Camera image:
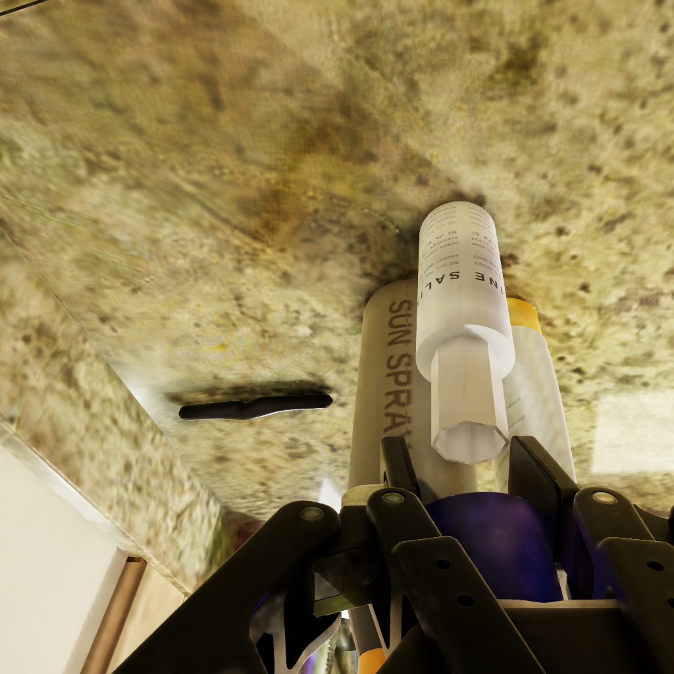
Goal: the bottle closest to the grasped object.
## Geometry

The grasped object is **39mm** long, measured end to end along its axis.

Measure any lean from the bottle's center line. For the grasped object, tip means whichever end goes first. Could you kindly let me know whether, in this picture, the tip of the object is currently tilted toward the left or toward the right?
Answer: The tip is tilted toward the left.
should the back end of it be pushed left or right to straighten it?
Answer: left
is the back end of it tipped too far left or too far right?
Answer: right
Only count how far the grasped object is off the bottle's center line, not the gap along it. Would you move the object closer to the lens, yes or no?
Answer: No
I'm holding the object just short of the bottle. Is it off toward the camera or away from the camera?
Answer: It's off toward the camera.
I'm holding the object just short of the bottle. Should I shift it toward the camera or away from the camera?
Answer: I should shift it away from the camera.
